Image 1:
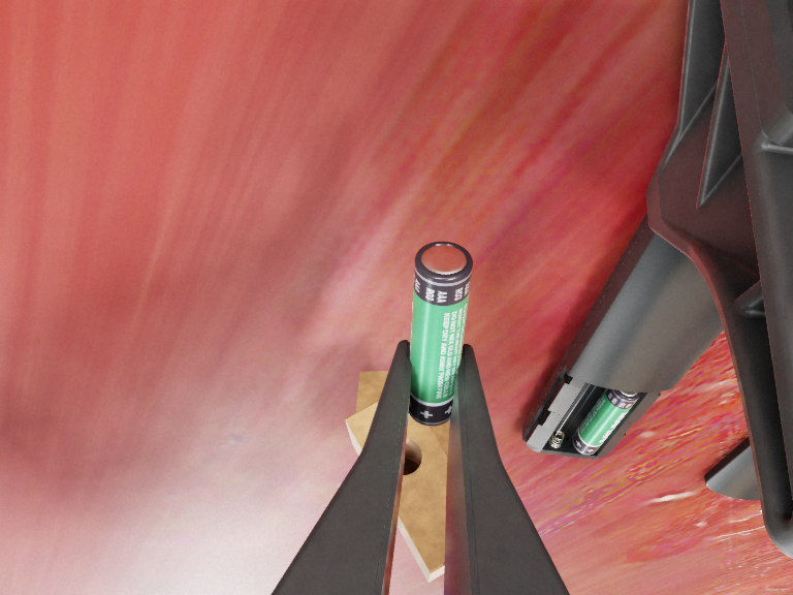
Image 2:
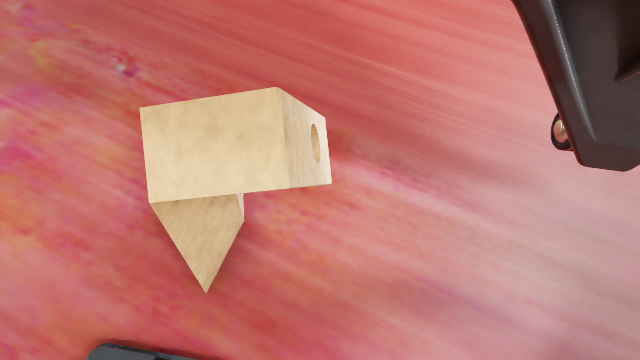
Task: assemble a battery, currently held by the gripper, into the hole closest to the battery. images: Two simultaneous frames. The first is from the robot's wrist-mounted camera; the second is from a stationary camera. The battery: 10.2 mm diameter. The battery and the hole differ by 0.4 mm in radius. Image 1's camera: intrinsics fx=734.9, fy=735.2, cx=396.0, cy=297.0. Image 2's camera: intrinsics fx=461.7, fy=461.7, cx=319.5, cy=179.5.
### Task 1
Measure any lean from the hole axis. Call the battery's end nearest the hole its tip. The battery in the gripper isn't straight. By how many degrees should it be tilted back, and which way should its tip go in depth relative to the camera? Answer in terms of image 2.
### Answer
15°, tip away from the camera

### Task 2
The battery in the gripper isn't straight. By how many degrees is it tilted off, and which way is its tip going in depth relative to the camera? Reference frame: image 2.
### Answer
15°, tip toward the camera

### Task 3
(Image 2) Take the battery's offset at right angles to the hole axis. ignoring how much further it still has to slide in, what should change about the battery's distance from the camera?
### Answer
make it farther

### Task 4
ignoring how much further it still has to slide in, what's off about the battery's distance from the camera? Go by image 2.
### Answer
it's too close

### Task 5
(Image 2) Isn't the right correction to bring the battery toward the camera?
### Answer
No

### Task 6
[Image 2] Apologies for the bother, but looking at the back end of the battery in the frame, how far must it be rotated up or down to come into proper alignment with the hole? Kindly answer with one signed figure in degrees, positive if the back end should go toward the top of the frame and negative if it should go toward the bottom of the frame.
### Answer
+13°

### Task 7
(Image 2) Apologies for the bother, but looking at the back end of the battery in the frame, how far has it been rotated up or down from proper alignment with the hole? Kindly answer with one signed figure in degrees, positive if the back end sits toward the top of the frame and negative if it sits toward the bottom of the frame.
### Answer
-13°

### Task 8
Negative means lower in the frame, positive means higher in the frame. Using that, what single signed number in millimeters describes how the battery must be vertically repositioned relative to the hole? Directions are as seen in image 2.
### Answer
+3 mm
